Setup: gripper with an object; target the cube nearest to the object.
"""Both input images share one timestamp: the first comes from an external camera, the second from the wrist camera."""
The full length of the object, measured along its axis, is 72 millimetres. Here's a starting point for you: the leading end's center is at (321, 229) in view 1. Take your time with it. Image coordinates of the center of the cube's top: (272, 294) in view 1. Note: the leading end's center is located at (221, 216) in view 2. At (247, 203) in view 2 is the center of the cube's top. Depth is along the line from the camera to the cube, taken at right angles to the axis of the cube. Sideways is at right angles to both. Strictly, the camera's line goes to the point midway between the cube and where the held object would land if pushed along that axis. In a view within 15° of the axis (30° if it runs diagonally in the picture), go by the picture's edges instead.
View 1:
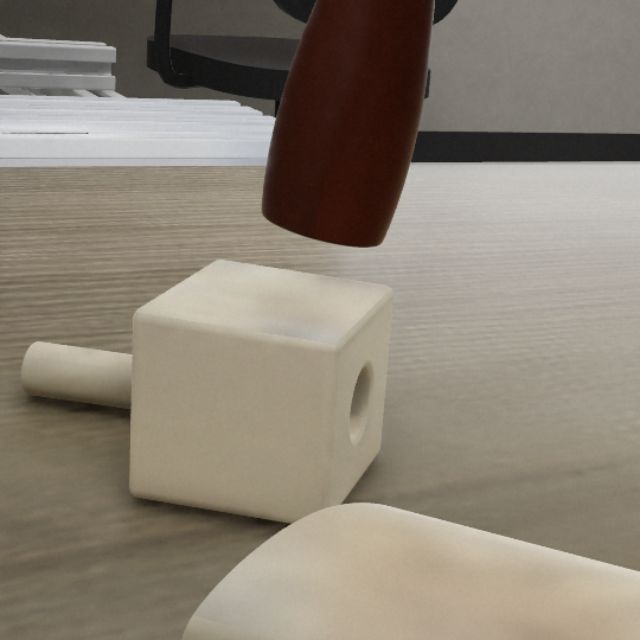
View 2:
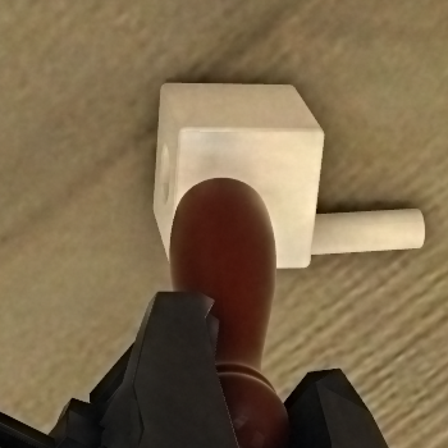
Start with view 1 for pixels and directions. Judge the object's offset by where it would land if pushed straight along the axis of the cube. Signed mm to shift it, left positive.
6.3 mm
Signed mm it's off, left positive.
-6.3 mm
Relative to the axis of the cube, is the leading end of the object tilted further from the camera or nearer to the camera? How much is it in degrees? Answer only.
2° nearer
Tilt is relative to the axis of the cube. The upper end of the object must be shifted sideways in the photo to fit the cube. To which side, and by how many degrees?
Left, 10°
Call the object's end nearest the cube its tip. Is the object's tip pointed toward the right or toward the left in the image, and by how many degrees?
Toward the left, 10°
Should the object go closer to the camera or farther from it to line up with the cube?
Farther
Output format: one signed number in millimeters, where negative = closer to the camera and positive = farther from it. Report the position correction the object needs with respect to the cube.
4.9
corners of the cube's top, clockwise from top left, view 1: (130, 305), (215, 256), (396, 284), (338, 338)
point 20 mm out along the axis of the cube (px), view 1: (280, 158)
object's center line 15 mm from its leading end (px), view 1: (347, 126)
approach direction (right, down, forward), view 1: [-0.13, 0.95, 0.29]
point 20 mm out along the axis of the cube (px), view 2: (268, 249)
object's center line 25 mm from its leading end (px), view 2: (223, 289)
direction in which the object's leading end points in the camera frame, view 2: [-0.03, -0.48, 0.87]
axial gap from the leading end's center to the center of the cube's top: 11.4 mm
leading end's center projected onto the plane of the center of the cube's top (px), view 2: (211, 190)
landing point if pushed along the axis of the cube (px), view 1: (316, 307)
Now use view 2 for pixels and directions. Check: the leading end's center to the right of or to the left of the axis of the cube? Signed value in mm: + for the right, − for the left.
-5.6
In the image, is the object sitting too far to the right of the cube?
No
